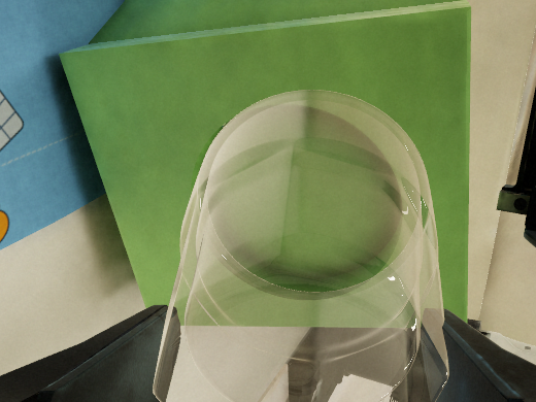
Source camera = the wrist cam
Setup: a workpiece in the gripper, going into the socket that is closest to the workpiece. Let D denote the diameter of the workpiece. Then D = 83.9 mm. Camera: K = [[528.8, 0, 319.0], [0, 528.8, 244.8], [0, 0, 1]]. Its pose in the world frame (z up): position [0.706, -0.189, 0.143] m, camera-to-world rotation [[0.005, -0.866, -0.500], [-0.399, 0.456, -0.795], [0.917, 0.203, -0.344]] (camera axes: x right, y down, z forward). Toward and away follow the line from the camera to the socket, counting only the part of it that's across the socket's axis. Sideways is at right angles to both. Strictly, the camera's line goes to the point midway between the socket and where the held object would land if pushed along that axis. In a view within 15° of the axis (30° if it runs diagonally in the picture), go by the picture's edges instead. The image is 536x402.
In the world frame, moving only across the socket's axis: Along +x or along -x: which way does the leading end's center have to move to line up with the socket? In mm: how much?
-x, 9.2 mm
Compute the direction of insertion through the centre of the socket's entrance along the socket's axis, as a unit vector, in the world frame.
[0.00, -0.97, -0.24]
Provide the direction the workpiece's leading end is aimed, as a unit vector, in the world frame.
[0.01, -0.93, -0.37]
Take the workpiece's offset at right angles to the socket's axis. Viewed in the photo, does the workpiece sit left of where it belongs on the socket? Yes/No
No
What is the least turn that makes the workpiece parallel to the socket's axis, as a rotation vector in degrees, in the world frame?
[-8, 0, 0]
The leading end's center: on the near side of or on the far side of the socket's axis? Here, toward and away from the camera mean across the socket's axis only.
Near side
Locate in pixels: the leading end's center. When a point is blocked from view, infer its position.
(313, 204)
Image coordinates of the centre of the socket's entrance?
(293, 211)
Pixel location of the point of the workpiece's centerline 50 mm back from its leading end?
(306, 281)
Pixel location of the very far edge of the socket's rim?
(258, 289)
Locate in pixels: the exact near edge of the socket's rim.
(336, 116)
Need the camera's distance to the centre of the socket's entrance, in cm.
21.0 cm
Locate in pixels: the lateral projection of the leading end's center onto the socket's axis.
(287, 224)
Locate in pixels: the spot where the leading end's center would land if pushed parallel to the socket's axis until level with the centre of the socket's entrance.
(318, 192)
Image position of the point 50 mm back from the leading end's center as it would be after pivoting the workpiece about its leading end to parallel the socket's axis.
(281, 278)
